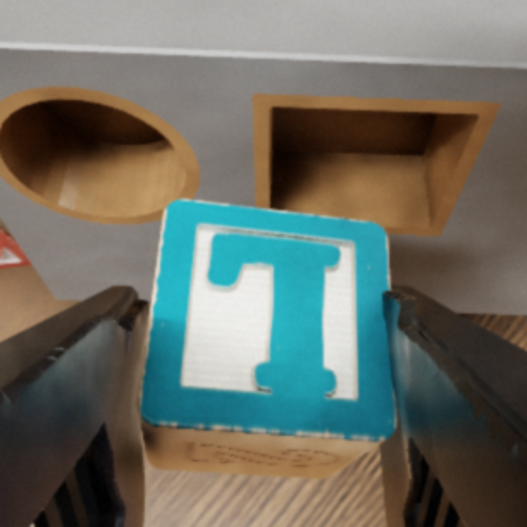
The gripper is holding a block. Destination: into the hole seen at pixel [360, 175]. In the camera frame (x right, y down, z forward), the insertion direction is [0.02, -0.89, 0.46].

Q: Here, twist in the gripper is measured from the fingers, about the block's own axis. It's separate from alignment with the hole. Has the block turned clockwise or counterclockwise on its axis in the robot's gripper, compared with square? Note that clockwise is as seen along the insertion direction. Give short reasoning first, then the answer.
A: Across its leading end, its midline runs from [167, 249] to [356, 270]
Square in the fingers, that would run from [169, 256] to [359, 263]
So it's rolled about 9° clockwise
Final answer: Clockwise
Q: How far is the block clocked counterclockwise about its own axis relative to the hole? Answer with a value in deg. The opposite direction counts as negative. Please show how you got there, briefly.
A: Across its leading end, its midline runs from [167, 249] to [356, 270]
Matched to the hole, that would run from [168, 256] to [359, 263]
So it's rolled about 8° clockwise
Final answer: -8
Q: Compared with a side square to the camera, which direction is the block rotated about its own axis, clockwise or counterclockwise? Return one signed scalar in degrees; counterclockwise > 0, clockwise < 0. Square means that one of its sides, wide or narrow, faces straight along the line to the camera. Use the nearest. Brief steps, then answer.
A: Across its leading end, its midline runs from [167, 249] to [356, 270]
Square to the camera, that would run from [168, 255] to [359, 265]
So it's rolled about 7° clockwise
Final answer: -7
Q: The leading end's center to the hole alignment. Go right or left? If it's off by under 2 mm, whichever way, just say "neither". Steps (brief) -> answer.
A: Leading end at [264, 260], hole at [360, 175]
Gap along the axis ≈ 19.1 mm
Pushed straight in, it lands at [268, 163]
Its miss has a component of 92.0 px left
Scale that way ≈ 5.81 px/mm
Offset = 92.0 / 5.81 = 15.8 mm
Final answer: Right
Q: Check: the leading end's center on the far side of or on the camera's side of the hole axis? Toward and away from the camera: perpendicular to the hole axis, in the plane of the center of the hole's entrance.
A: Camera's side
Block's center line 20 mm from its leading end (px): [258, 383]
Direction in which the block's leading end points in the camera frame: [0.03, -0.90, 0.43]
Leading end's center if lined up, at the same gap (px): [364, 270]
